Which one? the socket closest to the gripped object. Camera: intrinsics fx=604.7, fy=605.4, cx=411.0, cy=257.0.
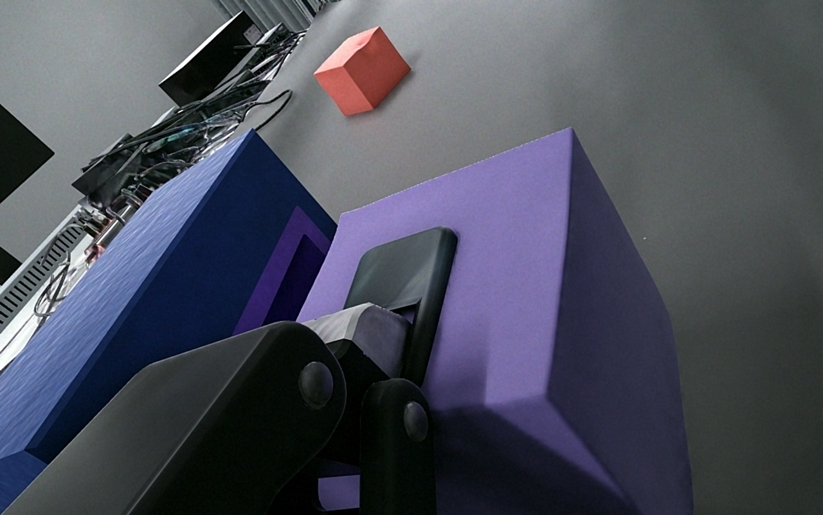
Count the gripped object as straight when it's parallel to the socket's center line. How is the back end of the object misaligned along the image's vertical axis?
Tilted down
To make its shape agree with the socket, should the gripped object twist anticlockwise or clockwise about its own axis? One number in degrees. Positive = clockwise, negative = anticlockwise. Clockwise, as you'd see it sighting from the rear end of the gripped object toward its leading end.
1
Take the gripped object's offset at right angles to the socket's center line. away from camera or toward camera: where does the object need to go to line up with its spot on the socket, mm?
away from camera, 1 mm
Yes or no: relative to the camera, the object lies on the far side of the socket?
No
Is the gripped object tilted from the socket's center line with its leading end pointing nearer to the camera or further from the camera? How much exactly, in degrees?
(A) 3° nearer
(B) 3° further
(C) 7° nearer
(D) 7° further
B
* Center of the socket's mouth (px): [346, 399]
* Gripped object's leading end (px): [371, 388]
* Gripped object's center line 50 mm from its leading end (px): [573, 351]
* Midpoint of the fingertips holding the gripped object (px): [486, 324]
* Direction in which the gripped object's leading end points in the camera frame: [-0.81, 0.25, 0.52]
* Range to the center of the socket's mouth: 15.2 cm
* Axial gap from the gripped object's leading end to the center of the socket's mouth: 9 mm
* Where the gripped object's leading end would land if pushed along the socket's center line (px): [344, 397]
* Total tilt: 7°
